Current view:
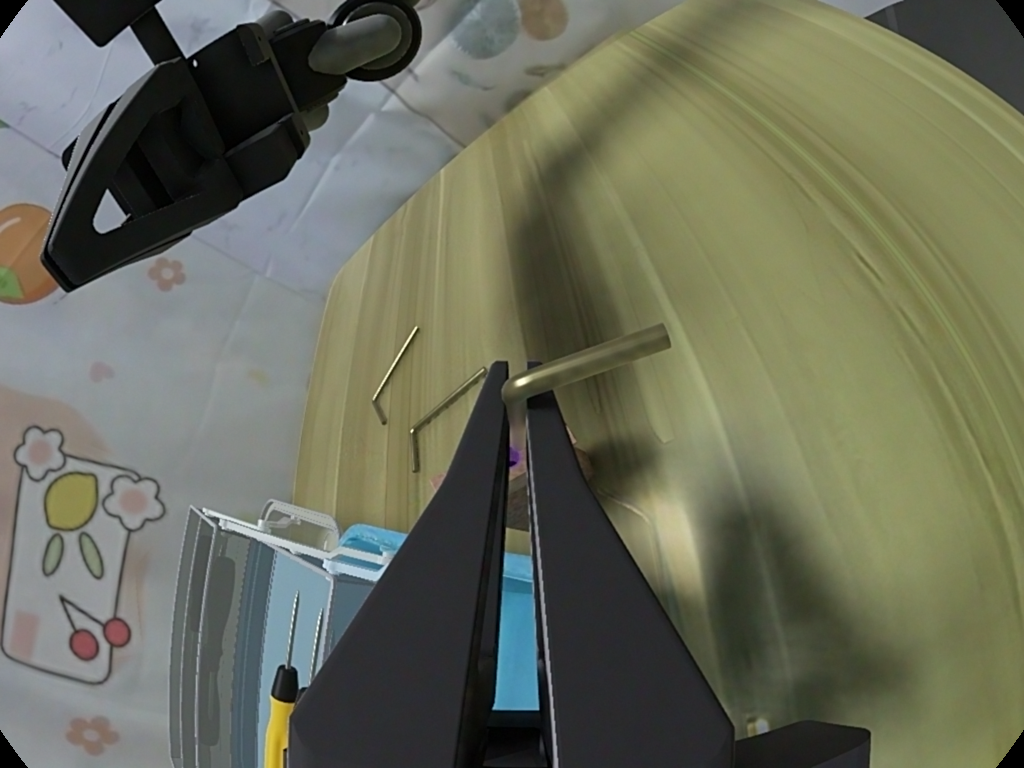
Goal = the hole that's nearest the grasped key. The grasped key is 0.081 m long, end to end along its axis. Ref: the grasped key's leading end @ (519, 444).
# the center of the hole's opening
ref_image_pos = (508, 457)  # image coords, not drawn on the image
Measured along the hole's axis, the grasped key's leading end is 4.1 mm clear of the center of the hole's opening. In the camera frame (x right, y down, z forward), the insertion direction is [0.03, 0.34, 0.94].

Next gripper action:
Tilt the grasped key's tail end 4° toward the top of the picture, pivoting on its leading end. Shift the grasped key 3.6 mm left and 3.5 mm toward the bottom of the picture. Then push it straight in.
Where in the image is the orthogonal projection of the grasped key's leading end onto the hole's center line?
(508, 454)
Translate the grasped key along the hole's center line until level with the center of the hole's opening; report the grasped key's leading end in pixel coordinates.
(519, 446)
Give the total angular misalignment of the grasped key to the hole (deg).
4°
